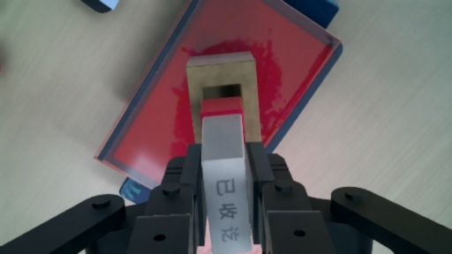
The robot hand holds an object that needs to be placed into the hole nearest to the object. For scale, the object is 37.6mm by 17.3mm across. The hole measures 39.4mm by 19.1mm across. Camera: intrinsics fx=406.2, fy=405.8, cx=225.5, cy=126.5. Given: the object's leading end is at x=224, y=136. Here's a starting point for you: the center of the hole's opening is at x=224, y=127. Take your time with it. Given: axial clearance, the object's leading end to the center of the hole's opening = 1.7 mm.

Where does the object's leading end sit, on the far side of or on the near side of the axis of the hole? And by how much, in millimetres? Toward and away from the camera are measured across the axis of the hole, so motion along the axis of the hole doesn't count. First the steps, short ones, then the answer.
Leading end at x=224, y=136, hole at x=224, y=127
Gap along the axis ≈ 1.7 mm
Pushed straight in, it lands at x=224, y=135
Its miss has a component of 8.5 px to the far side
Scale that way ≈ 2.05 px/mm
Offset = 8.5 / 2.05 = 4.1 mm
=> Far side, 4.1 mm

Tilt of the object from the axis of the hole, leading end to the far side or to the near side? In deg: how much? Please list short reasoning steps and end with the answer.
If it were straight, the object would be seen about 19° from end-on
It's seen about 20° from end-on
Its back end leans 20 - 19 = 1° to the far side, so its leading end points to the near side
=> Near side, 1 degree

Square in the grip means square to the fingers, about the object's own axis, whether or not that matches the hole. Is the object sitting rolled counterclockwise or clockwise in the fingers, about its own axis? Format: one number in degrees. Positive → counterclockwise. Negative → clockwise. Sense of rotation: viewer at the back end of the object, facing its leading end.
4

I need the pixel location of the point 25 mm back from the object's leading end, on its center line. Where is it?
x=225, y=158

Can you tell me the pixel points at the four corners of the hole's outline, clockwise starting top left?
x=199, y=87, x=241, y=83, x=248, y=164, x=208, y=168

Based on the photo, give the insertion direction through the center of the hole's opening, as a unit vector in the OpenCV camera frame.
[-0.02, -0.30, 0.95]

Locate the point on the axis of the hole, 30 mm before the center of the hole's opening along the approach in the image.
x=225, y=149

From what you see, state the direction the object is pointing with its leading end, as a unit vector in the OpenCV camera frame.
[-0.02, -0.33, 0.95]

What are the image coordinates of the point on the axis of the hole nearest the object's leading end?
x=224, y=128

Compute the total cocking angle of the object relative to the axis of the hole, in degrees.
2 degrees
